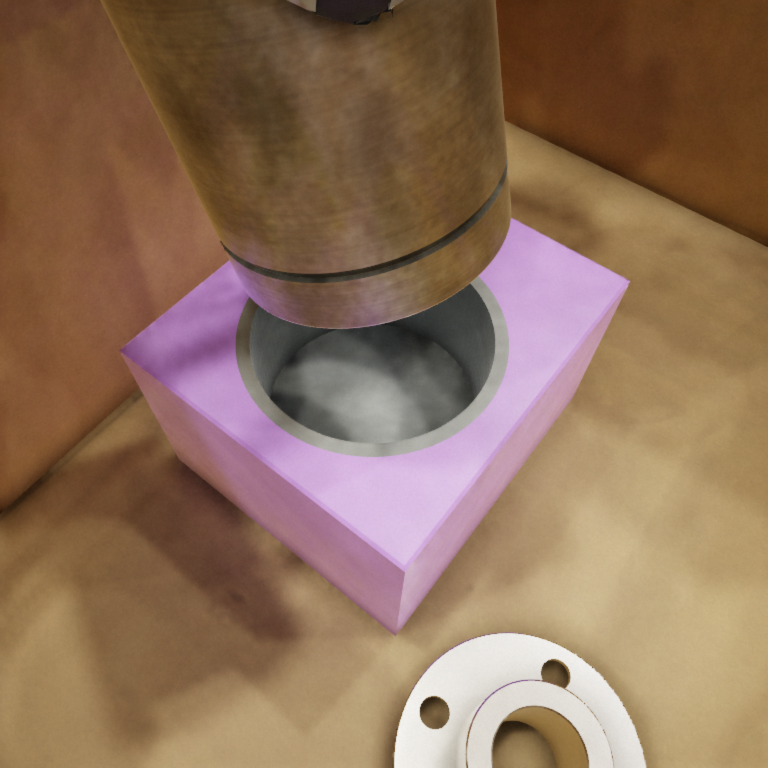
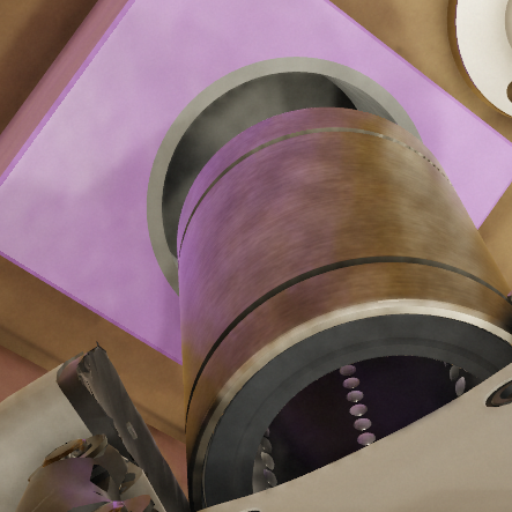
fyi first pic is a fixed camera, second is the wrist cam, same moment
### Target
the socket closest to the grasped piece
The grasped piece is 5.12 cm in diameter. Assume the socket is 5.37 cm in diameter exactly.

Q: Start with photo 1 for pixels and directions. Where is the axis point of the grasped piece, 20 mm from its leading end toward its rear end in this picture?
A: (343, 130)
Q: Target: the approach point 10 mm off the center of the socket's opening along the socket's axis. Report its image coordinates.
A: (373, 305)
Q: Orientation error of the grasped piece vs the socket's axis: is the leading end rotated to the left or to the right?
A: right
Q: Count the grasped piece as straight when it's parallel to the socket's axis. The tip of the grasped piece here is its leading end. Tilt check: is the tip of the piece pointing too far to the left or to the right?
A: right
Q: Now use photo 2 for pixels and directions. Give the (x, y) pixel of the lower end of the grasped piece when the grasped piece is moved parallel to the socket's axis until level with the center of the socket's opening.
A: (284, 206)
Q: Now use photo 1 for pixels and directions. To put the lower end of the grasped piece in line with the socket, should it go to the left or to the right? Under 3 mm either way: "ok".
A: ok
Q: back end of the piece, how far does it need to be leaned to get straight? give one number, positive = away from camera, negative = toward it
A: -7°
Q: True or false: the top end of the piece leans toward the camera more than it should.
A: False
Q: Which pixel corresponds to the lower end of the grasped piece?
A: (370, 229)
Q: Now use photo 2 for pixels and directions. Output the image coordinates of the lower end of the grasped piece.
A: (320, 238)
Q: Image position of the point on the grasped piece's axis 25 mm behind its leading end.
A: (339, 305)
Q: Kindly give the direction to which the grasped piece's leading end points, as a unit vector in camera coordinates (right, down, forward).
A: [-0.19, -0.40, 0.90]
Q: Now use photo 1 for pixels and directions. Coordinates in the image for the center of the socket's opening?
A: (372, 333)
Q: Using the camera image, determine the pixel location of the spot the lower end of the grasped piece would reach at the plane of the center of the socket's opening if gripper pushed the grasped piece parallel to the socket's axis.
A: (370, 325)
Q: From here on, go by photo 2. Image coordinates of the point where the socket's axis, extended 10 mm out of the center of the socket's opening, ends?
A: (306, 213)
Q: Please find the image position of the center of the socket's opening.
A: (294, 203)
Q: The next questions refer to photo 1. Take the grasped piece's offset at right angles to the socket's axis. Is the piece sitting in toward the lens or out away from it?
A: out
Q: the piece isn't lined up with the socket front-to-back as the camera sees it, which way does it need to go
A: forward, toward the camera
